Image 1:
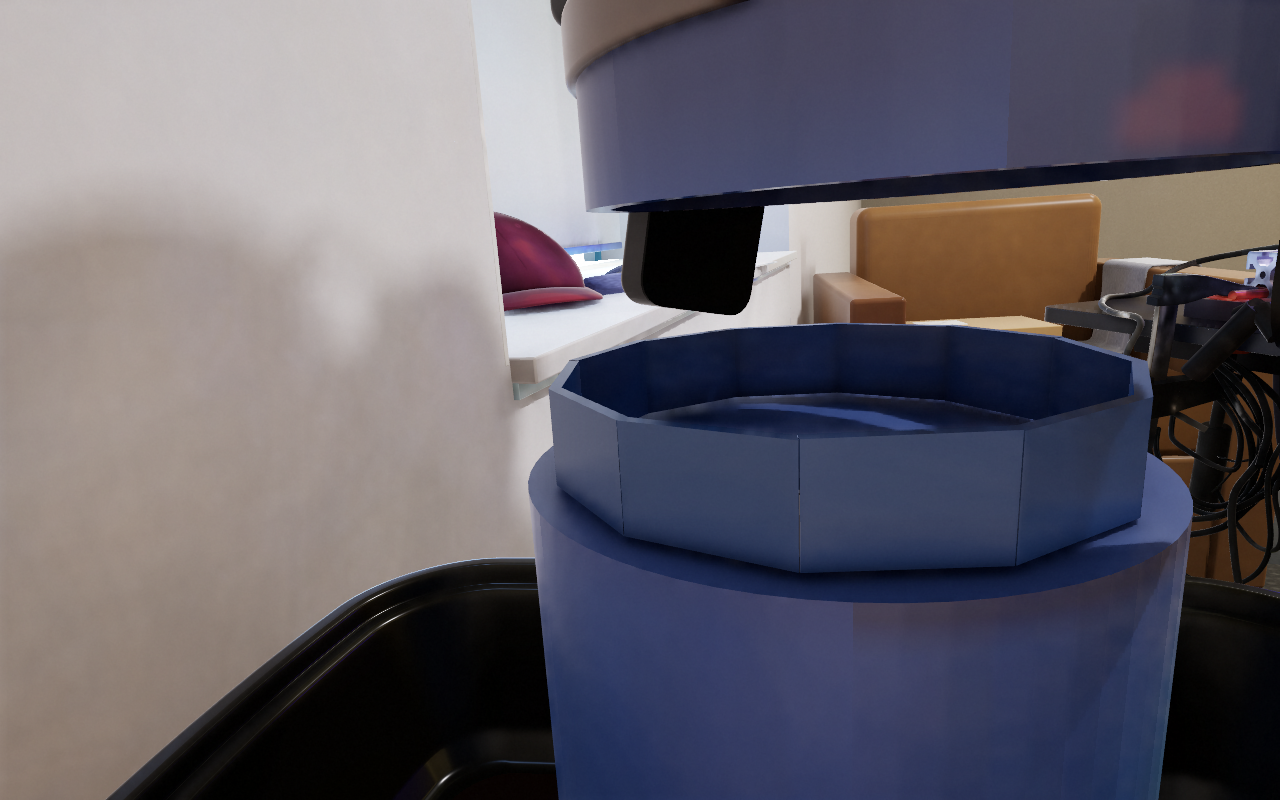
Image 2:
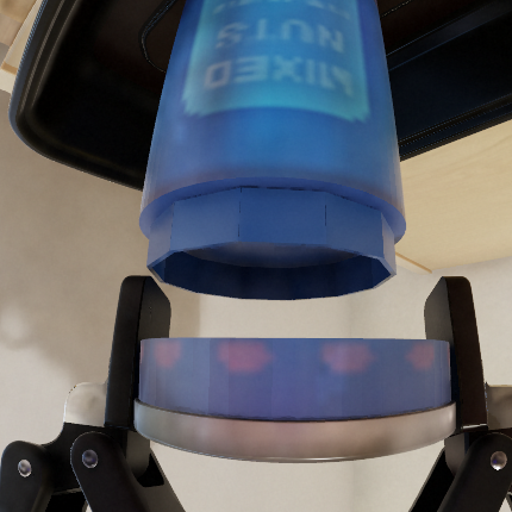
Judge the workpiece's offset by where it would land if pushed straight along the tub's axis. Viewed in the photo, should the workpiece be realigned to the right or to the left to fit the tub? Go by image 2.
Left
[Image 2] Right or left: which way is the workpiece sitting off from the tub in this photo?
right
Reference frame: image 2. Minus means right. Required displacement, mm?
6 mm
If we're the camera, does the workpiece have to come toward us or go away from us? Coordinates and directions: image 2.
away from us
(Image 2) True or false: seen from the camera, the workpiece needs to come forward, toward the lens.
False
